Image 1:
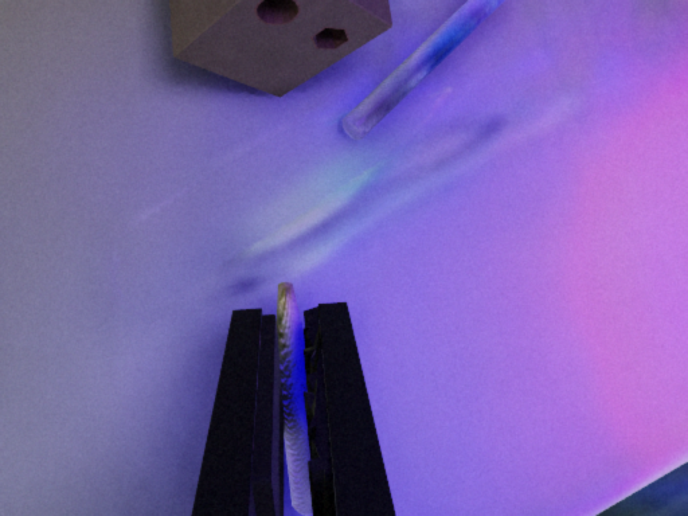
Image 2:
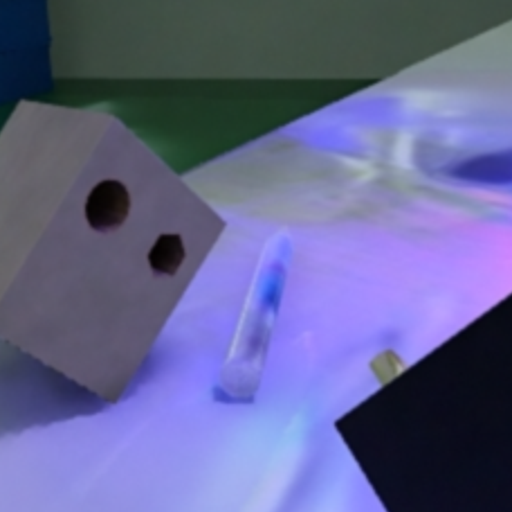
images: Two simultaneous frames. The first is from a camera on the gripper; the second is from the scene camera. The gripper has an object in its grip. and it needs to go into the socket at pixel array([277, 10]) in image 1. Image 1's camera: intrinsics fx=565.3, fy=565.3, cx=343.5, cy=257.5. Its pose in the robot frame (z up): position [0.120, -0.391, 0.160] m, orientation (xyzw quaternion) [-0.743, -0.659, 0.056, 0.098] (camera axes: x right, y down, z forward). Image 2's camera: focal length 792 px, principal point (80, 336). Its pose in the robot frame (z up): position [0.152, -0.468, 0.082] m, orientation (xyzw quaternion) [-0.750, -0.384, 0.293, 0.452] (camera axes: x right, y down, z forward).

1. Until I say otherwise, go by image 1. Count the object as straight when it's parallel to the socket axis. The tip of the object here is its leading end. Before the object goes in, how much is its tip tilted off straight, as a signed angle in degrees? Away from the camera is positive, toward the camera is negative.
-33°

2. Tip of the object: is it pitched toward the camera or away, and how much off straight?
Toward, 33°

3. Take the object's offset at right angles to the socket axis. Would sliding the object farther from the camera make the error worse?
Yes

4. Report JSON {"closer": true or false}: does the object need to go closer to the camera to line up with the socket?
{"closer": true}
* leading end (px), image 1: (284, 282)
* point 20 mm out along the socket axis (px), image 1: (286, 87)
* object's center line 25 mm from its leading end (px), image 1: (294, 379)
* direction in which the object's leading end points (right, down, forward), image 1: [-0.06, -0.94, -0.35]
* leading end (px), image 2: (377, 354)
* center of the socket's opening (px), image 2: (107, 206)
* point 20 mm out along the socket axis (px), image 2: (176, 228)
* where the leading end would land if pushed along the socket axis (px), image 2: (87, 238)
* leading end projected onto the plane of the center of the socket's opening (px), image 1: (258, 25)

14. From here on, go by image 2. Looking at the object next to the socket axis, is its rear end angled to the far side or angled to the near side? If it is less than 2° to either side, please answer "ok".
far side

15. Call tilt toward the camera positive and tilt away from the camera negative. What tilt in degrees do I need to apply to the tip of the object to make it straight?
-16°
